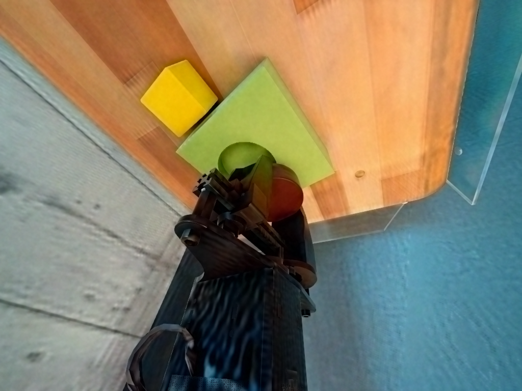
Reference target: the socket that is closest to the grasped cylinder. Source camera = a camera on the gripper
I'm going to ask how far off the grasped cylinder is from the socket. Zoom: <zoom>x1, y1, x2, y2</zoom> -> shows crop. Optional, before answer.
<zoom>150, 80, 350, 280</zoom>
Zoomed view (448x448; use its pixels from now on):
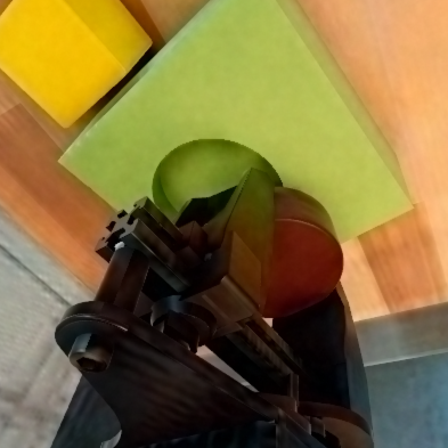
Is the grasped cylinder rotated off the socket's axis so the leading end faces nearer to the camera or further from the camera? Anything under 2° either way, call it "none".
Further
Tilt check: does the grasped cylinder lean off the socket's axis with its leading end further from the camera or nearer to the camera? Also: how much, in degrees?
4° further
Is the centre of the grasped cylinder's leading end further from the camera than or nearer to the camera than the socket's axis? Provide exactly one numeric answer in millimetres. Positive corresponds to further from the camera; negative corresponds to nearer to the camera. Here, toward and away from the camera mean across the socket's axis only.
+10
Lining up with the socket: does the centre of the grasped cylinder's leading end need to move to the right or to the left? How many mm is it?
18 mm left
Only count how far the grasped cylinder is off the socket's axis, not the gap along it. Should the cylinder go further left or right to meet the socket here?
left
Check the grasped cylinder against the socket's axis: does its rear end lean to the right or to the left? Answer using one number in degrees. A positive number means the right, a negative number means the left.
+8
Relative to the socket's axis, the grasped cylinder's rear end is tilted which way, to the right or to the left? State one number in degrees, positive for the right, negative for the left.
+8
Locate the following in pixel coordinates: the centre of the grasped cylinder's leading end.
(270,239)
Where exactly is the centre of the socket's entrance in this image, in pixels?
(218,200)
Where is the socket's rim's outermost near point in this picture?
(224,139)
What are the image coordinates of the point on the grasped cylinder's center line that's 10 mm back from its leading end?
(273,259)
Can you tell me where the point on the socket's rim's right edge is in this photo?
(284,211)
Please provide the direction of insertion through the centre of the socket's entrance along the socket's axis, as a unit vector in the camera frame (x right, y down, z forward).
[0.09, -0.68, 0.72]
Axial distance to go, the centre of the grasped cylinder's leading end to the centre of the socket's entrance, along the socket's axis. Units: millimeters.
3 mm
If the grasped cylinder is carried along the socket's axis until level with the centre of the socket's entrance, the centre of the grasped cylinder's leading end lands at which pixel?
(271,234)
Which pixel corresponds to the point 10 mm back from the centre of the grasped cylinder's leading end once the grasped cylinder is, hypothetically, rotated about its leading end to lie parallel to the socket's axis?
(269,260)
